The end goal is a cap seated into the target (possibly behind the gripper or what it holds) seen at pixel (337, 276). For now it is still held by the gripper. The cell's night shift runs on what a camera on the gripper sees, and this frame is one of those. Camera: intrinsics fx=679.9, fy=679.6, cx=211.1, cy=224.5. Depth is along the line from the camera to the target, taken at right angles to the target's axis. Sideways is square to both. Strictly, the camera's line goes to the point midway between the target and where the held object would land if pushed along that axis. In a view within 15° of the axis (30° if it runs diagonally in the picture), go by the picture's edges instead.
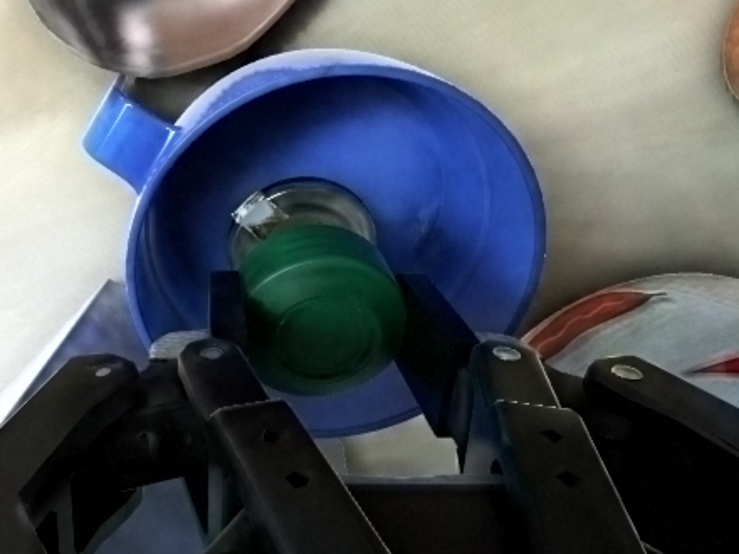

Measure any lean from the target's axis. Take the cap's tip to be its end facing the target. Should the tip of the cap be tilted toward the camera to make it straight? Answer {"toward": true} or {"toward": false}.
{"toward": false}
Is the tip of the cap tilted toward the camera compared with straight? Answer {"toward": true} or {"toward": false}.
{"toward": true}
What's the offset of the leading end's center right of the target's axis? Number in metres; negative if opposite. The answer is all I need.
-0.0077
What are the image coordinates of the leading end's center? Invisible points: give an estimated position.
(310, 292)
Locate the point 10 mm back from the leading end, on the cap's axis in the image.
(317, 316)
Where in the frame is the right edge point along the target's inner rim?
(535, 203)
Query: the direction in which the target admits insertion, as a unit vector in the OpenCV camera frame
[-0.04, -0.42, 0.91]
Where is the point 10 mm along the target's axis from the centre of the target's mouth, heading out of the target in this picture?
(345, 296)
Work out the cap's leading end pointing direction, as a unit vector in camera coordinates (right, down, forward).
[-0.03, -0.49, 0.87]
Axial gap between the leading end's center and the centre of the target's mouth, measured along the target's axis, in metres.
0.0028 m
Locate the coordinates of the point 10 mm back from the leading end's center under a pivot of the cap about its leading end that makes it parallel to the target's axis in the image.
(317, 313)
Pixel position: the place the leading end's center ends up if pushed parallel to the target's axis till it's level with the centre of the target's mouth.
(308, 287)
